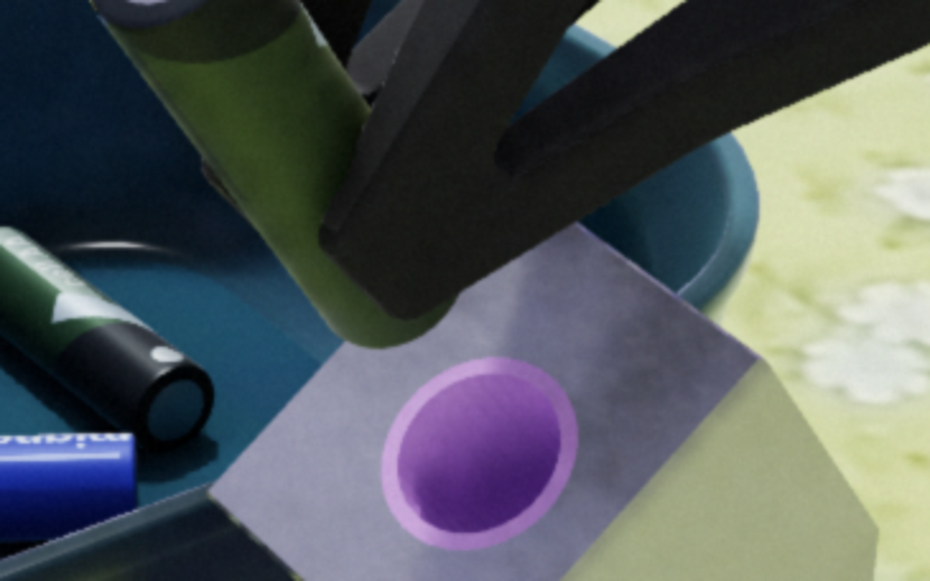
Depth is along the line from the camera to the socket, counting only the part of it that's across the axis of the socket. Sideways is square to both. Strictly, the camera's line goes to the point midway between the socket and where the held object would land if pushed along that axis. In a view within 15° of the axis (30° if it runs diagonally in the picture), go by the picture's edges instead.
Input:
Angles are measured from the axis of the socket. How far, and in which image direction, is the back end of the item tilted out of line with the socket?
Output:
3° to the right

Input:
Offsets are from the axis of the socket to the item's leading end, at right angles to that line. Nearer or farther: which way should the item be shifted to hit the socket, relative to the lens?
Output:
Nearer

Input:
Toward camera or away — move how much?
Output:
7.6 mm toward the camera.

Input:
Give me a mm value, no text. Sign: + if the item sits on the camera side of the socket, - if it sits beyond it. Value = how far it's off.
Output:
-7.6

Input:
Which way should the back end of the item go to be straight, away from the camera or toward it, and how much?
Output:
Toward the camera, 3 degrees.
